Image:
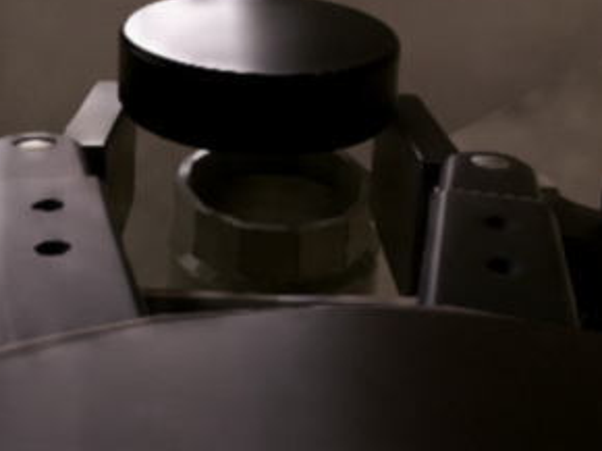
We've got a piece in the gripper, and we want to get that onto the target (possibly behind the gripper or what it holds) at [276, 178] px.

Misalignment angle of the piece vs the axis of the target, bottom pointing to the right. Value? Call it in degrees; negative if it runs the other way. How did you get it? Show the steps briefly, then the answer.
Bottom at (257, 97)
10 mm back along its center line: (260, 38)
If it were straight, that would be at (259, 39)
The difference has a component of 0.4 px to the right
At about 6.2 px/mm, that's 0.4 / 6.2 = 0.1 mm
Its top leans asin(0.1 / 10) = 1° that way, so its bottom points to the left
So: -1
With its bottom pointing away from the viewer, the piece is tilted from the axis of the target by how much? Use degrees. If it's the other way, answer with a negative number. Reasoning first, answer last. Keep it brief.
Bottom at (257, 97)
10 mm back along its center line: (260, 38)
If it were straight, that would be at (259, 39)
The difference has a component of 0.4 px away from the viewer
At about 2.05 px/mm, that's 0.4 / 2.05 = 0.2 mm
Its top leans asin(0.2 / 10) = 1° that way, so its bottom points toward the viewer
So: -1
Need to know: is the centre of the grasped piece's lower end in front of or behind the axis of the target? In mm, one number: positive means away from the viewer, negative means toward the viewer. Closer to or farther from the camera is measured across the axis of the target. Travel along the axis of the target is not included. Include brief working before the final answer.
Bottom at (257, 97), target at (276, 178)
Gap along the axis ≈ 27.3 mm
Pushed straight on, it lands at (250, 246)
Its miss has a component of 68.8 px toward the viewer
Scale that way ≈ 2.8 px/mm
Offset = 68.8 / 2.8 = 24.6 mm
So: -24.6
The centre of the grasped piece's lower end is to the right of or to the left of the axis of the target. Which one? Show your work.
Bottom at (257, 97), target at (276, 178)
Gap along the axis ≈ 27.3 mm
Pushed straight on, it lands at (250, 246)
Its miss has a component of 22.3 px to the left
Scale that way ≈ 5.42 px/mm
Offset = 22.3 / 5.42 = 4.1 mm
So: left
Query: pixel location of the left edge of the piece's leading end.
(119, 89)
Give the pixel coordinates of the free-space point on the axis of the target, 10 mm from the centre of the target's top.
(278, 131)
